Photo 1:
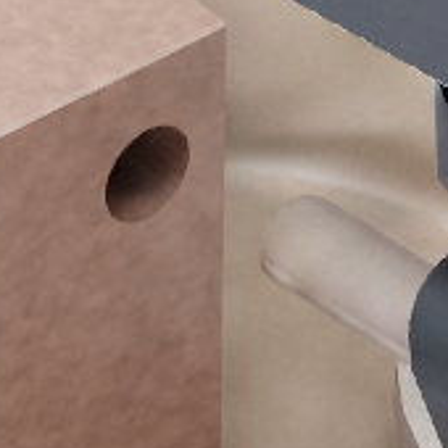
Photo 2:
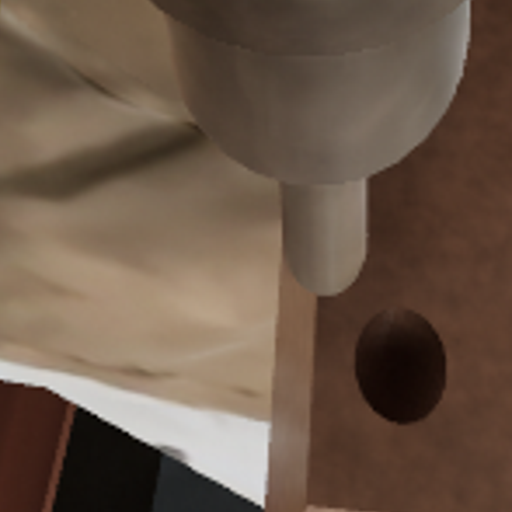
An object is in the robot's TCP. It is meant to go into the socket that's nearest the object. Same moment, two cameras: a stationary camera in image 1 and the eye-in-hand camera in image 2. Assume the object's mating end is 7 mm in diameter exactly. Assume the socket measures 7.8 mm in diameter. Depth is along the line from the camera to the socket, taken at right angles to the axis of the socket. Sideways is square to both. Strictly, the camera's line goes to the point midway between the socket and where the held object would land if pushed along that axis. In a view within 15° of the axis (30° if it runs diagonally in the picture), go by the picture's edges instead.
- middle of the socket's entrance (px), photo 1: (147, 174)
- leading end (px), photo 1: (290, 234)
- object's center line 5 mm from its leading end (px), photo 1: (343, 267)
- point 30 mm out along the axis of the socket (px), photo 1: (431, 385)
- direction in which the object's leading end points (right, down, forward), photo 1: [-0.74, -0.48, 0.47]
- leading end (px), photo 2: (325, 248)
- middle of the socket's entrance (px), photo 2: (400, 364)
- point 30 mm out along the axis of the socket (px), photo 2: (454, 194)
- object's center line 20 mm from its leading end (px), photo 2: (321, 116)
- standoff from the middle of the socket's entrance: 7.1 mm
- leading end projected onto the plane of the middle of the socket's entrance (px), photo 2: (316, 286)
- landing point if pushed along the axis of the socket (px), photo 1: (225, 186)

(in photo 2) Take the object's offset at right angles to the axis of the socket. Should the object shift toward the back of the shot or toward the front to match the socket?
Toward the front

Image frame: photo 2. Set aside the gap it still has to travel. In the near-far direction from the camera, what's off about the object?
It's too far from the camera.

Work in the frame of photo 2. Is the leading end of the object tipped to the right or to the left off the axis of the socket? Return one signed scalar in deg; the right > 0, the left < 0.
7
